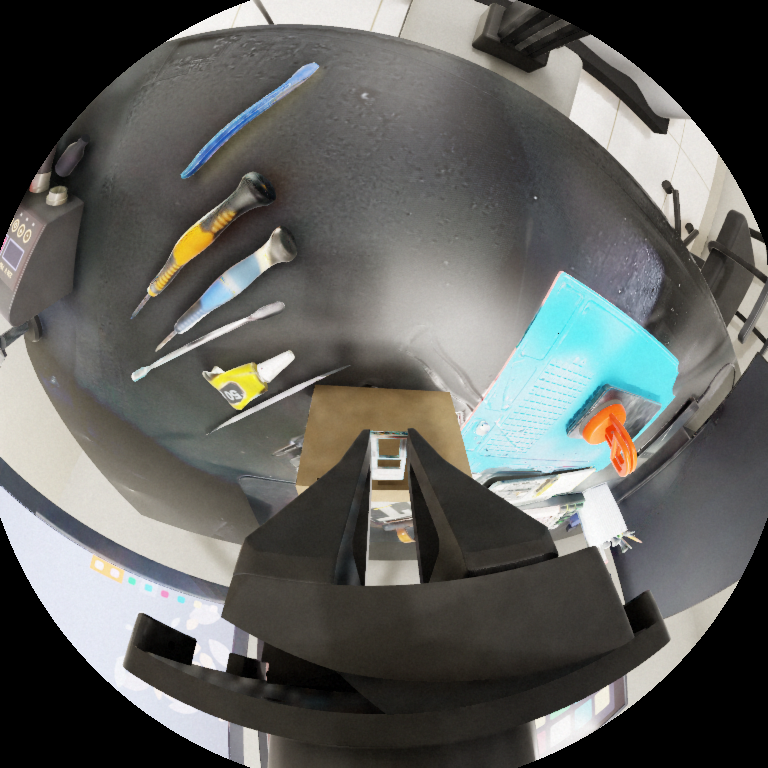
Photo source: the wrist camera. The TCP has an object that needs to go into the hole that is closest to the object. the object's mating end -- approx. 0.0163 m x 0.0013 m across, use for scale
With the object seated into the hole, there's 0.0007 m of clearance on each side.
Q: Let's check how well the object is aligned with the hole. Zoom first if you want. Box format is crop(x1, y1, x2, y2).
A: crop(340, 400, 440, 500)
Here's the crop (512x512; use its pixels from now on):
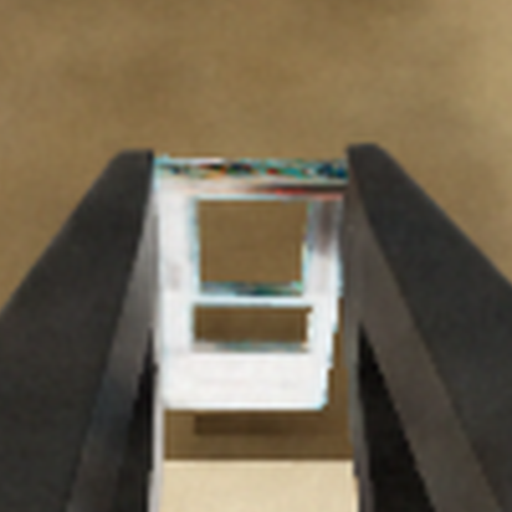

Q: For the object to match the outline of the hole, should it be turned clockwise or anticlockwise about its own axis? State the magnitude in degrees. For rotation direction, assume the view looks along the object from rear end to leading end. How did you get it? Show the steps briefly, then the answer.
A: Across its leading end, its midline runs from (163, 403) to (320, 405)
Matched to the hole, that would run from (163, 405) to (320, 403)
So it's rolled about 2° clockwise
Answer: anticlockwise, 2 degrees

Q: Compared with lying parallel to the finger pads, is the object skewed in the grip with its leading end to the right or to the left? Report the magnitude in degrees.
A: left, 2 degrees

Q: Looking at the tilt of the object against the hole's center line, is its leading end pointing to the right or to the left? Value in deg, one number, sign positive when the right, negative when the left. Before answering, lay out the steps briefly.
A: Leading end at (242, 404)
30 mm back along its center line: (255, 225)
If it were straight, that would be at (282, 232)
The difference has a component of 28.0 px to the left
At about 11.95 px/mm, that's 28.0 / 11.95 = 2.3 mm
Its rear end leans asin(2.3 / 30) = 4° that way, so its leading end points to the right
Answer: 4

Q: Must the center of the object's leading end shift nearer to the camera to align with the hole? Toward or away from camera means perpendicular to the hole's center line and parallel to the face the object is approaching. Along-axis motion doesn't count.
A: no

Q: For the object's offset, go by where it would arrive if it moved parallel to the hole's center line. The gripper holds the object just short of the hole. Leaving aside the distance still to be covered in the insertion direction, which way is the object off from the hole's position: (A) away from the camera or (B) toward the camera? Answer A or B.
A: B

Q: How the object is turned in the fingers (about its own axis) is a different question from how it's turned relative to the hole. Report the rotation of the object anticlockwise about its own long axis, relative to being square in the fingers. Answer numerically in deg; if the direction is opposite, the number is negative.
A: -1
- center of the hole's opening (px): (274, 426)
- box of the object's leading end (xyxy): [162, 397, 321, 410]
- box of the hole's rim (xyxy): [193, 414, 355, 437]
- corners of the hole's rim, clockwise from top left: (193, 414), (353, 416), (355, 437), (193, 435)
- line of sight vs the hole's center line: 29 degrees
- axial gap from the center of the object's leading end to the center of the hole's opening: 11.8 mm
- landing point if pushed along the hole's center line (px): (229, 456)
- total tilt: 4 degrees
